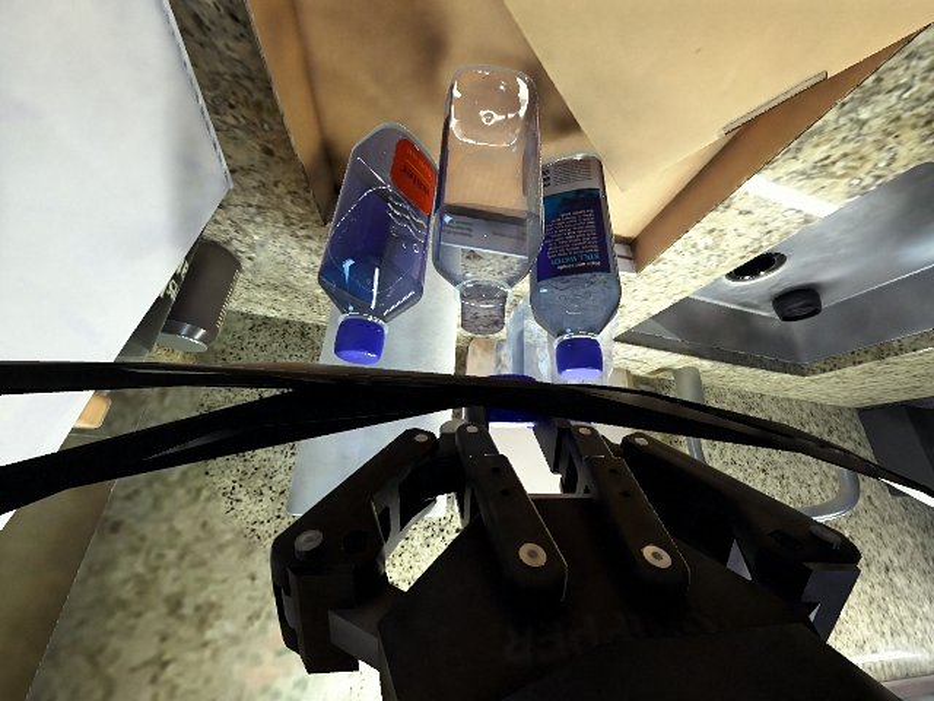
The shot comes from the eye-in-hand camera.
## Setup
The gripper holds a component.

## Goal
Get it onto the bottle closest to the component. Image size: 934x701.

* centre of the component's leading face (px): [507, 380]
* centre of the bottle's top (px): [482, 326]
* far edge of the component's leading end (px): [506, 385]
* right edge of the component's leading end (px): [536, 380]
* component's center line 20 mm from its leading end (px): [508, 421]
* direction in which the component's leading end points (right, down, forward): [0.02, -0.96, 0.29]
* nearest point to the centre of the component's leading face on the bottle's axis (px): [480, 379]
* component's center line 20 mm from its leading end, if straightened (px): [507, 420]
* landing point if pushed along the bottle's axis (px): [507, 327]

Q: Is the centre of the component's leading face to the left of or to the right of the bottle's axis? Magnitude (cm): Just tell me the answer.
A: right, 1.3 cm

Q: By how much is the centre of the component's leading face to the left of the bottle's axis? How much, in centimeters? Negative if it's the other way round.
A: -1.3

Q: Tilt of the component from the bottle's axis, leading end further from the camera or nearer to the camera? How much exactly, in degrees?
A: nearer, 6°

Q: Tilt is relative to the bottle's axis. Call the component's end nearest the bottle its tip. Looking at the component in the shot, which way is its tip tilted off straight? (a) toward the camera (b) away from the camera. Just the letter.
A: a
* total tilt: 6°
